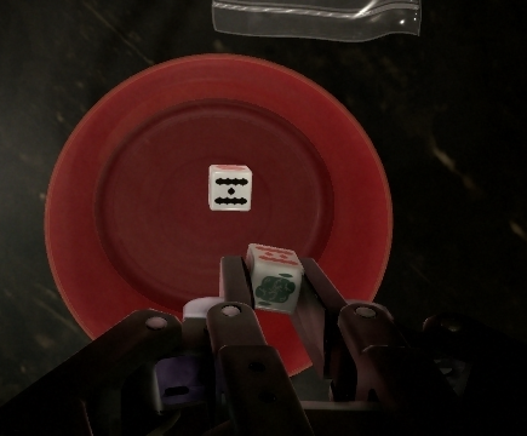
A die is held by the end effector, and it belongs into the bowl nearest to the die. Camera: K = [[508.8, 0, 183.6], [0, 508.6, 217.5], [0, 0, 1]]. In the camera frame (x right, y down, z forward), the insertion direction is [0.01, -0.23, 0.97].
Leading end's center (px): [267, 267]
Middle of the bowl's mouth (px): [216, 236]
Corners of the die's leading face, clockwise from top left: [248, 241], [295, 248], [284, 292], [239, 285]
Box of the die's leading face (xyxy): [239, 241, 295, 292]
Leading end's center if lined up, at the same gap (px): [217, 240]
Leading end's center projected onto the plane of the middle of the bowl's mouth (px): [265, 263]
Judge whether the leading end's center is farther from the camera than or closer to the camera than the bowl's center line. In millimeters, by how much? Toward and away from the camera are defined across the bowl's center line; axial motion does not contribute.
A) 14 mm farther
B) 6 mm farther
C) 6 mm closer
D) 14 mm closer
A
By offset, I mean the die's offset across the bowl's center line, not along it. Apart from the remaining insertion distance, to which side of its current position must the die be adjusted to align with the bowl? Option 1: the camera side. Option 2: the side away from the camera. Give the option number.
1
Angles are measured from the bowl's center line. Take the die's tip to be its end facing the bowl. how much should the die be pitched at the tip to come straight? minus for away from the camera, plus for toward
-5°
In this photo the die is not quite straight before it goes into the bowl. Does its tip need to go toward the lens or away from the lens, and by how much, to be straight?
Away from the lens, 5°
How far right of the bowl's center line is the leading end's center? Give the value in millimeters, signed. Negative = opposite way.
13
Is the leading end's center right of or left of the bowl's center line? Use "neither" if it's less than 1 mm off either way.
Right
